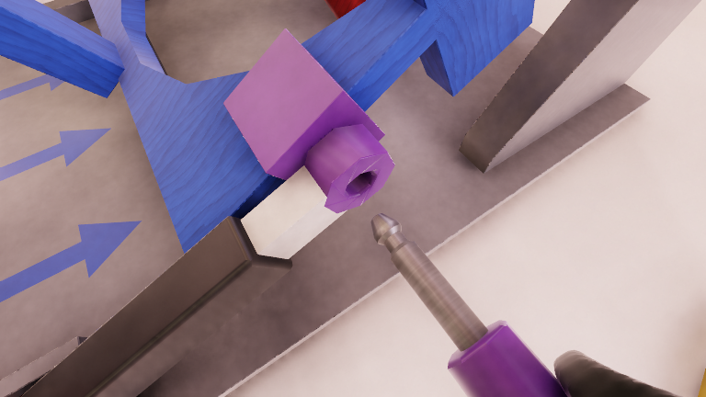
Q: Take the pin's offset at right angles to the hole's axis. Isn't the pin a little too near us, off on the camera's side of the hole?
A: No
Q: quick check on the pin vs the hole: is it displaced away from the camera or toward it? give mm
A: away from the camera, 5.8 mm
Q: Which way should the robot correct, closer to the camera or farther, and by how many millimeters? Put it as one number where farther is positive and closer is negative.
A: -5.8 mm
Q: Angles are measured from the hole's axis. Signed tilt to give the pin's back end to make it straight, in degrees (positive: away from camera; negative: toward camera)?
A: +2°
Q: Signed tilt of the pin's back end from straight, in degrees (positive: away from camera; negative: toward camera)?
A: -2°
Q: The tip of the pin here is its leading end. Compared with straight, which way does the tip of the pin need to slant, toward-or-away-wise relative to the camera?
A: Toward the camera
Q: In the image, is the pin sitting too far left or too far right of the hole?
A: Left
